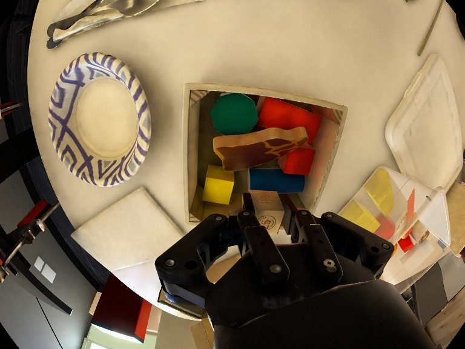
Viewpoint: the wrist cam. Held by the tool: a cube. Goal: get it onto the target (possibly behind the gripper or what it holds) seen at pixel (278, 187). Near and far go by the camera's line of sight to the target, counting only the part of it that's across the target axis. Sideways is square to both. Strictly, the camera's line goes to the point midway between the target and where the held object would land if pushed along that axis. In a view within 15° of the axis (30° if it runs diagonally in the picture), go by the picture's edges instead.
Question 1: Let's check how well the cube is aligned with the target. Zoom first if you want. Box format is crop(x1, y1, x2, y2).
crop(180, 130, 330, 280)
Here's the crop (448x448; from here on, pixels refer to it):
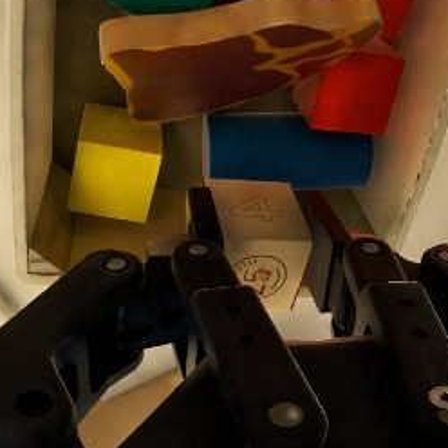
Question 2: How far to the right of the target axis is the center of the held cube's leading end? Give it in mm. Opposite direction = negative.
-22.8
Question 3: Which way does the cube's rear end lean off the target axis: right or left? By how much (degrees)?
0°
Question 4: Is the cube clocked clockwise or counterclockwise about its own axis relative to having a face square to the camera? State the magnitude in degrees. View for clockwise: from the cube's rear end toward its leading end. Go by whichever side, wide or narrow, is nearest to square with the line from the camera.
clockwise, 22°
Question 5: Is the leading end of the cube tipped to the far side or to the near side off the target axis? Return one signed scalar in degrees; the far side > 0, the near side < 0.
-2
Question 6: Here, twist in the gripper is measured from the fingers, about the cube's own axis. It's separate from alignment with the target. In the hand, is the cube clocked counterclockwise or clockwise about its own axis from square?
clockwise
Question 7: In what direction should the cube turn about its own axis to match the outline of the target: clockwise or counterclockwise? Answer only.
counterclockwise
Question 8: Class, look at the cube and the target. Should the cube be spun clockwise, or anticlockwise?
anticlockwise
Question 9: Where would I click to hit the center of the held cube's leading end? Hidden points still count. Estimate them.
(238, 215)
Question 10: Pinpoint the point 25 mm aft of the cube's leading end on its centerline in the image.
(251, 267)
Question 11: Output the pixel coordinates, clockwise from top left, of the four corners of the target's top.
(210, 160), (375, 156), (369, 182), (208, 187)
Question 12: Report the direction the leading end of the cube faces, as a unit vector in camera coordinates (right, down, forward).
[-0.04, -0.49, 0.87]
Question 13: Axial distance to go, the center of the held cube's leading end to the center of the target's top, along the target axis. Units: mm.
18.5 mm
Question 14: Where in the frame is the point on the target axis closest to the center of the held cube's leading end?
(306, 202)
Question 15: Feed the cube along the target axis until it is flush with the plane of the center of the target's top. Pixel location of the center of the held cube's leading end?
(231, 185)
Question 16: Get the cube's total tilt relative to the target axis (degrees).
2°
